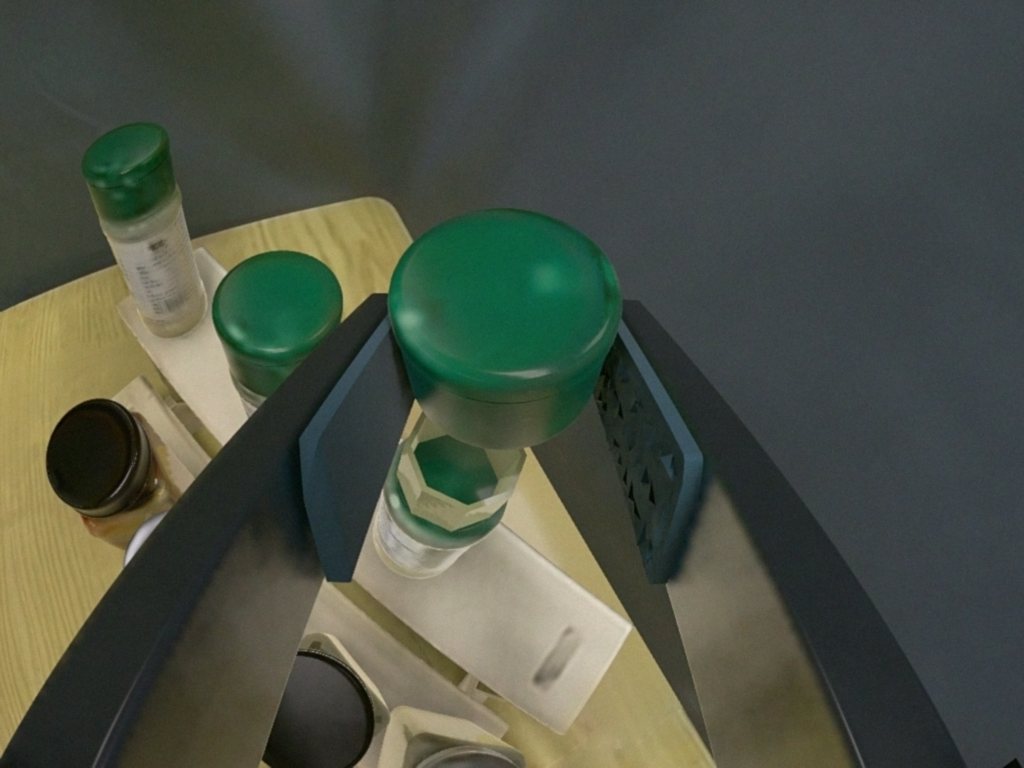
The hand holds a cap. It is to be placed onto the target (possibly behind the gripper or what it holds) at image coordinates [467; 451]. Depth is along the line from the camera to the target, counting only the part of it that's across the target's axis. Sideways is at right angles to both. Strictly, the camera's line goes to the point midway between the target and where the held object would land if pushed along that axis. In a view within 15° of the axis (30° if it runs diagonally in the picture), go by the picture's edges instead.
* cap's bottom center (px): [502, 363]
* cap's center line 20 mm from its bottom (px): [505, 293]
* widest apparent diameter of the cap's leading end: 186 px
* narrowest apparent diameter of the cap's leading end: 158 px
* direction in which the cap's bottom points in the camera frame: [-0.03, 0.49, 0.87]
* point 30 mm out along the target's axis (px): [503, 388]
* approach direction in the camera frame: [-0.29, 0.48, 0.82]
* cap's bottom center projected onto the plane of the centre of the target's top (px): [467, 430]
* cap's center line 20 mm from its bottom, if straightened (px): [539, 295]
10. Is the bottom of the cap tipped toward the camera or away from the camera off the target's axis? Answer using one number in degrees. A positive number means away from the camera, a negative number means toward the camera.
7.1
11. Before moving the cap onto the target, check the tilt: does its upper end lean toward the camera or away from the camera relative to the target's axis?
toward
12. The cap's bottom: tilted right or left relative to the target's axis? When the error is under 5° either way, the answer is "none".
right
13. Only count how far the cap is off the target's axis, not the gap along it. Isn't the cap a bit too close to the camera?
No
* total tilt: 15.0°
